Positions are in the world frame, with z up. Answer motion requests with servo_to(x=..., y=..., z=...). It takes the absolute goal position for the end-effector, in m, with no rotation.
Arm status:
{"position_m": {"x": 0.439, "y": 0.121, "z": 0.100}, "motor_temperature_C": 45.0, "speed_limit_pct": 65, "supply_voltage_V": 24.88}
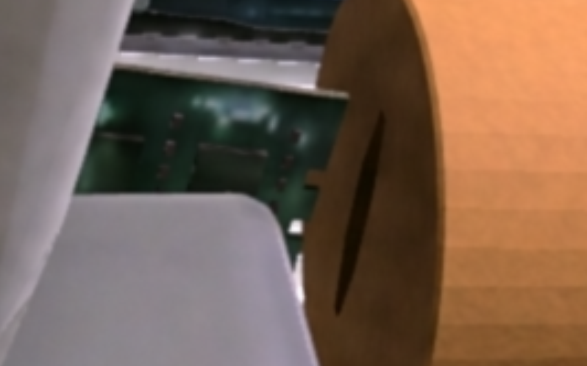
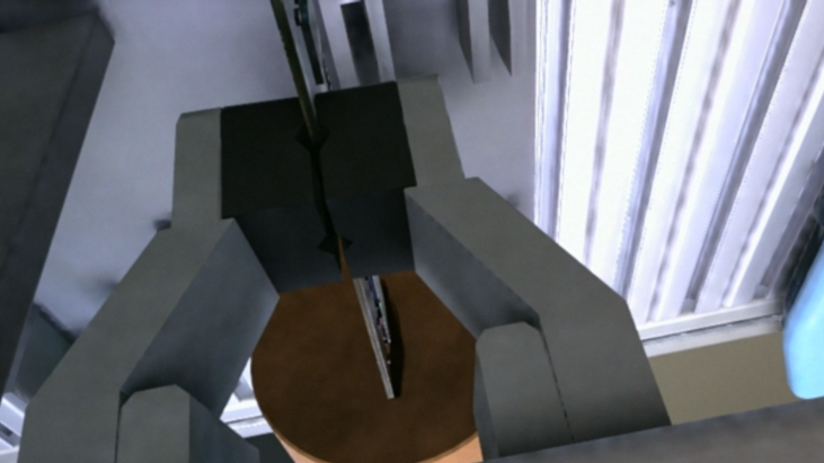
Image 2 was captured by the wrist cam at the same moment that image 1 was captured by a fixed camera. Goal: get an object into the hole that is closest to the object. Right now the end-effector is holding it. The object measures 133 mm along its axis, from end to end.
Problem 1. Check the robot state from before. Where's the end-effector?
{"x": 0.439, "y": 0.121, "z": 0.100}

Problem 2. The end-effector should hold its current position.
servo_to(x=0.439, y=0.121, z=0.100)
